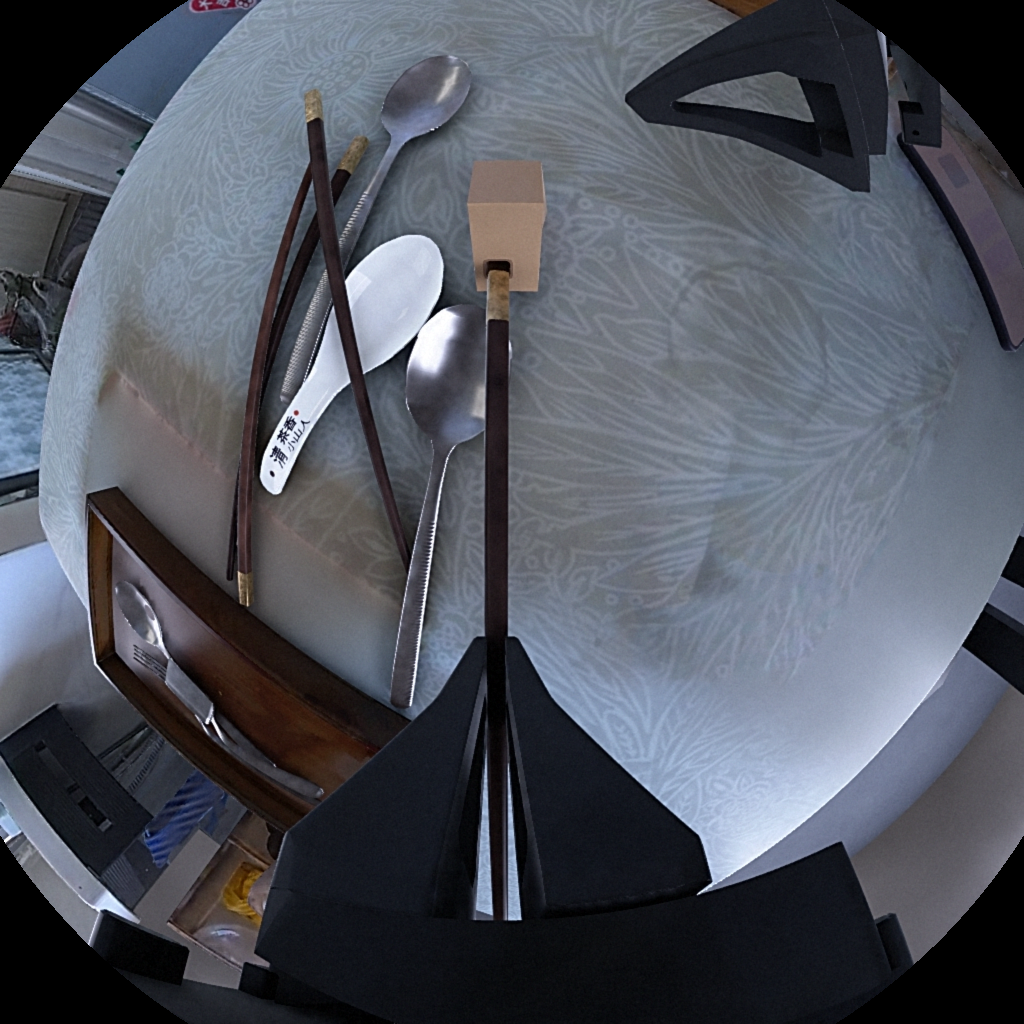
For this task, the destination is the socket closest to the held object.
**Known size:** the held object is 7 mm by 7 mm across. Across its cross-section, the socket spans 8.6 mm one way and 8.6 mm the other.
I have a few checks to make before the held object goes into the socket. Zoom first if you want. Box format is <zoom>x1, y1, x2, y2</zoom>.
<zoom>450, 240, 550, 340</zoom>
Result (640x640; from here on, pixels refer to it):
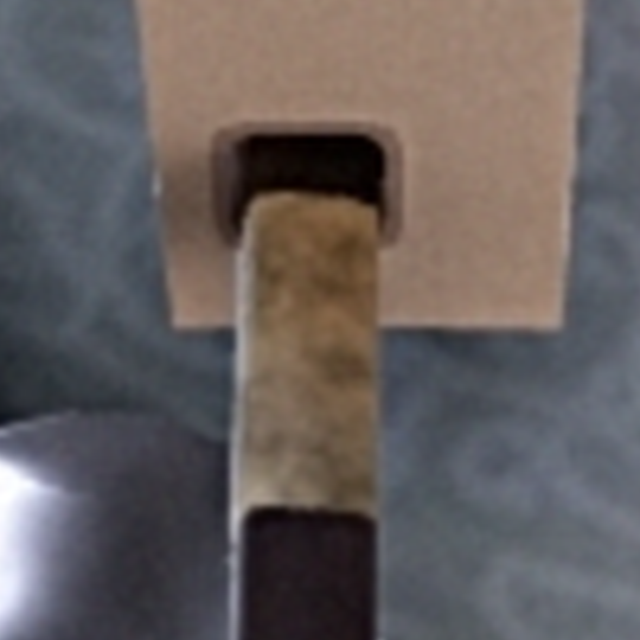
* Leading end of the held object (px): (308, 225)
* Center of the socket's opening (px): (307, 188)
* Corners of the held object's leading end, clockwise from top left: (251, 177), (384, 190), (363, 271), (236, 260)
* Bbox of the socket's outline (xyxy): [223, 132, 387, 242]
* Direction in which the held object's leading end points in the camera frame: [0.00, -0.99, 0.16]
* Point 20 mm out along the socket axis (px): (293, 456)
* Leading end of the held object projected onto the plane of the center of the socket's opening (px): (310, 191)
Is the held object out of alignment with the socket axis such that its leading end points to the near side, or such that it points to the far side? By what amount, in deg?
3° to the near side
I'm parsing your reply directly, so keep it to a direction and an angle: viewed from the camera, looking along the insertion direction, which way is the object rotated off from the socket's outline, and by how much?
clockwise 10°
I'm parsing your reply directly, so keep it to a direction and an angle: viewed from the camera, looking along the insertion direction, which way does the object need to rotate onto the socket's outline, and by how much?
counterclockwise 10°
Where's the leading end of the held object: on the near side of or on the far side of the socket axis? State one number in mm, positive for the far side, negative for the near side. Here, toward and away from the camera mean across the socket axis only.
+0.3
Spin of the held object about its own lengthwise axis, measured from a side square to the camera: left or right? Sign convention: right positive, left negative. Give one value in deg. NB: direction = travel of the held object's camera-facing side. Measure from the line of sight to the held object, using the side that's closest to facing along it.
+7
